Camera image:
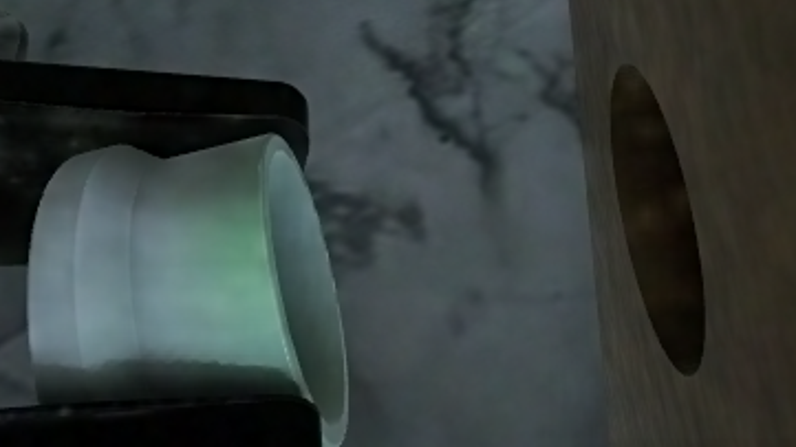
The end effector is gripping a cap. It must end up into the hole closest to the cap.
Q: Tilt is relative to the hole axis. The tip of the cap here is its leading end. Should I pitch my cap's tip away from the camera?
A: Yes.
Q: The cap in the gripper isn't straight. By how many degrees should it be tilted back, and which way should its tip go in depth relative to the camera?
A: 4°, tip away from the camera
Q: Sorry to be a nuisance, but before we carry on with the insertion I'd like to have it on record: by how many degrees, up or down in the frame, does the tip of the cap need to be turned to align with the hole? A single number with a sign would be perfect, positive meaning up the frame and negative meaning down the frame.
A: -5°
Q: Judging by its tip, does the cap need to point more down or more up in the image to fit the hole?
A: down
